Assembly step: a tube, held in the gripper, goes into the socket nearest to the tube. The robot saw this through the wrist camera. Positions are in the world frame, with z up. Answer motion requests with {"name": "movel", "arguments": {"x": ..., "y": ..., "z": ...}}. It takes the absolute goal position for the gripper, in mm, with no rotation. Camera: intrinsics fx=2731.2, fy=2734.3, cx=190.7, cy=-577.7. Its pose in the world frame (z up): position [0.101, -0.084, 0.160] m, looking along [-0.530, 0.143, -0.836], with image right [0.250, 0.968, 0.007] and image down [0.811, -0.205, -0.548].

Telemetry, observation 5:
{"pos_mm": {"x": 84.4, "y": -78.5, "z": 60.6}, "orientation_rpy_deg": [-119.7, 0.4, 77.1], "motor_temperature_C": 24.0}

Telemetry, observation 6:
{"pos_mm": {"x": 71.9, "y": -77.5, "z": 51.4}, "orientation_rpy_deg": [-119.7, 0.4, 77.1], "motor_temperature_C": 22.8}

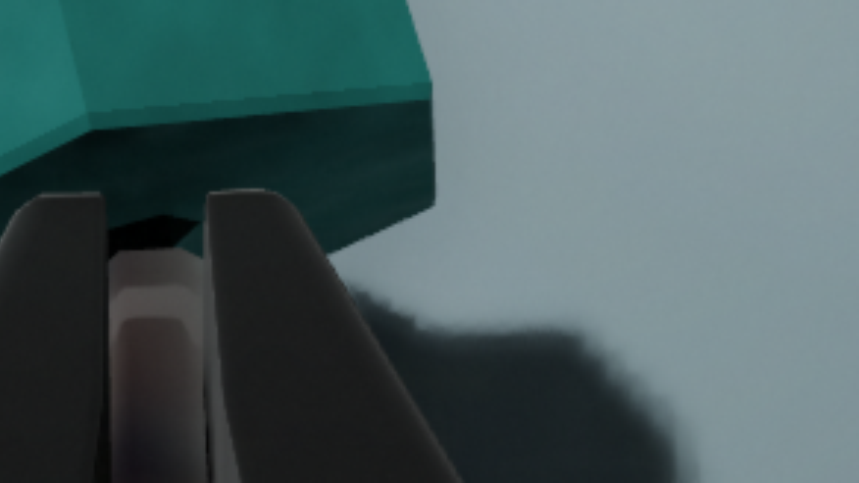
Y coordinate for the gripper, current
-77.5 mm

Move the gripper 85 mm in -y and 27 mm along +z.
{"name": "movel", "arguments": {"x": 71.9, "y": -162.5, "z": 78.4}}

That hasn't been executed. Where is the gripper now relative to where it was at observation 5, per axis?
{"x": -12.5, "y": 1.0, "z": -9.2}
